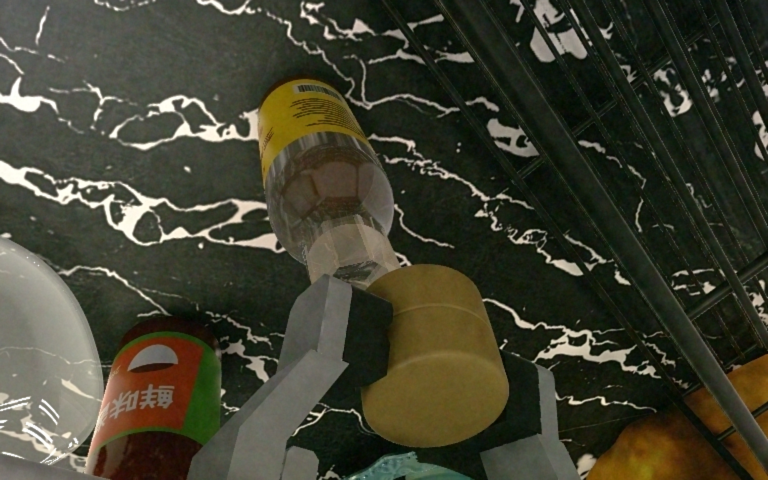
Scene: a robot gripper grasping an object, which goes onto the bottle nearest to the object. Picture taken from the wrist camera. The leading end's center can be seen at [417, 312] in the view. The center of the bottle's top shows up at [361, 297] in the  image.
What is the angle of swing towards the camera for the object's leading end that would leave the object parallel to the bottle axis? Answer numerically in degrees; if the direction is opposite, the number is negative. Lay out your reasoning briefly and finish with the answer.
If it were straight, the object would be seen about 38° from end-on
It's seen about 45° from end-on
Its rear end leans 45 - 38 = 7° away from the camera, so its leading end points towards the camera
Answer: -7
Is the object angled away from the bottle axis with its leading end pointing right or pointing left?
Right
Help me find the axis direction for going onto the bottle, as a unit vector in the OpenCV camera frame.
[-0.20, -0.46, 0.86]
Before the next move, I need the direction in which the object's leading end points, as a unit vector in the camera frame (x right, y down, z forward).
[-0.10, -0.60, 0.79]
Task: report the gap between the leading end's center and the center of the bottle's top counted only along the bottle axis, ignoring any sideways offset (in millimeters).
13.7 mm
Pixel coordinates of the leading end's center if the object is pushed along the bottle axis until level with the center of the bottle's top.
[403, 281]
